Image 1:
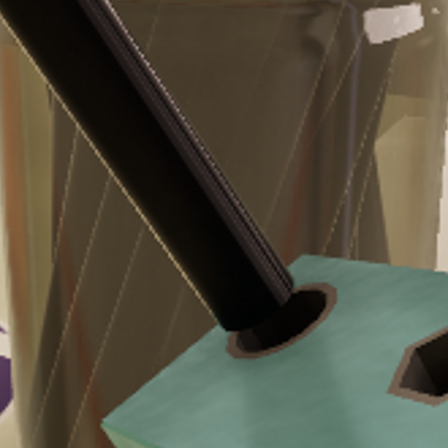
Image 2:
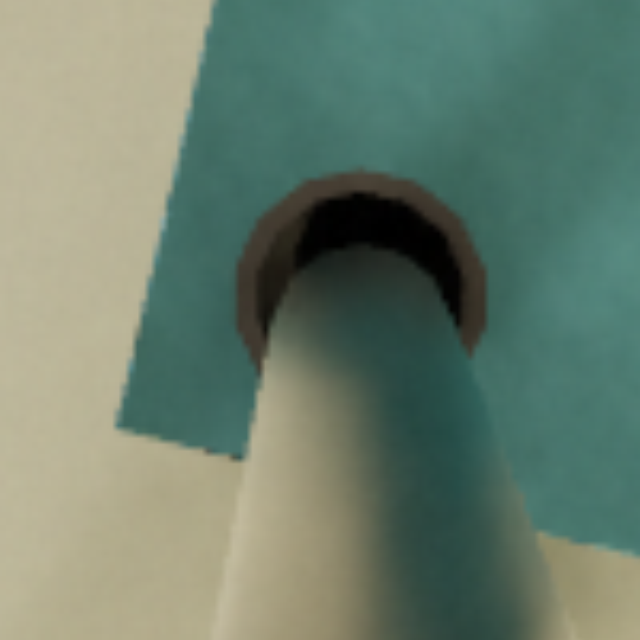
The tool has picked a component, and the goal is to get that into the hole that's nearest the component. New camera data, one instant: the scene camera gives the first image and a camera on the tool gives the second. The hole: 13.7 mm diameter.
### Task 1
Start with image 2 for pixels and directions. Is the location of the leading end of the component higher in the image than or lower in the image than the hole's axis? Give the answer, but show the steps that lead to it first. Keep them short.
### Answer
Leading end at [362, 334], hole at [360, 297]
Gap along the axis ≈ 3.2 mm
Pushed straight in, it lands at [365, 330]
Its miss has a component of 33.1 px down in the image
Scale that way ≈ 15.39 px/mm
Offset = 33.1 / 15.39 = 2.2 mm
Answer: lower
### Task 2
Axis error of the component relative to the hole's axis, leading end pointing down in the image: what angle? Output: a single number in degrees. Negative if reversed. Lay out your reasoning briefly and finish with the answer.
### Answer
Leading end at [362, 334]
50 mm back along its center line: [369, 415]
If it were straight, that would be at [293, 414]
The difference has a component of 0.8 px down in the image
At about 19.49 px/mm, that's 0.8 / 19.49 = 0.0 mm
Its back end leans asin(0.0 / 50) = 0° that way
Answer: 0
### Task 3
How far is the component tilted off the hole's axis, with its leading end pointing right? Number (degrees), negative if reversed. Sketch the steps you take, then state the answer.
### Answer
Leading end at [362, 334]
50 mm back along its center line: [369, 415]
If it were straight, that would be at [293, 414]
The difference has a component of 76.1 px right
At about 19.49 px/mm, that's 76.1 / 19.49 = 3.9 mm
Its back end leans asin(3.9 / 50) = 4° that way, so its leading end points left
Answer: -4
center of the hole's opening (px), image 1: [281, 320]
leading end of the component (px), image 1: [257, 302]
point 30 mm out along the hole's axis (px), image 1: [167, 125]
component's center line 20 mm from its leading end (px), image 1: [174, 182]
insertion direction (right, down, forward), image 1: [0.47, 0.82, 0.34]
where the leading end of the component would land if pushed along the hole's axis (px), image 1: [268, 322]
